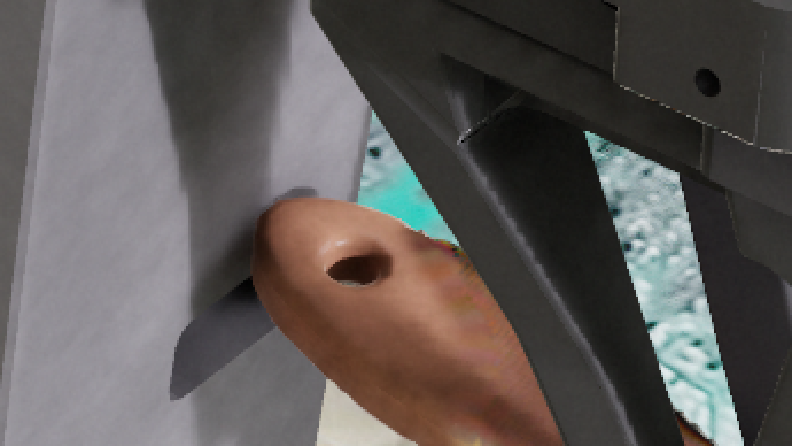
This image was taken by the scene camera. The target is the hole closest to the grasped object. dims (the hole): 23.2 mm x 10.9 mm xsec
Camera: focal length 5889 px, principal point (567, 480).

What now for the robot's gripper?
Twist the grasped object 5 degrees clockwise, as seen from its rear end. Shift the grasped object 8.2 mm down in the image and 8.6 mm farther from the camera. Then guide it straight in.
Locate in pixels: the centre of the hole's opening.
(246, 314)
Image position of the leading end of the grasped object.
(263, 226)
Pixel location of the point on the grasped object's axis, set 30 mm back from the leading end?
(503, 385)
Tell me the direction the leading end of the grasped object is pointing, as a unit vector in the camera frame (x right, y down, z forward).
[-0.79, -0.52, 0.33]
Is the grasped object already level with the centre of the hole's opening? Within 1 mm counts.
yes
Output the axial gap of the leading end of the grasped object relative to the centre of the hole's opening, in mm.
0.2 mm
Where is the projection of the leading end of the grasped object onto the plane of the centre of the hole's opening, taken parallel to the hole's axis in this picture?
(261, 225)
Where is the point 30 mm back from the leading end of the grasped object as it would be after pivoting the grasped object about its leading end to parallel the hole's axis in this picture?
(504, 380)
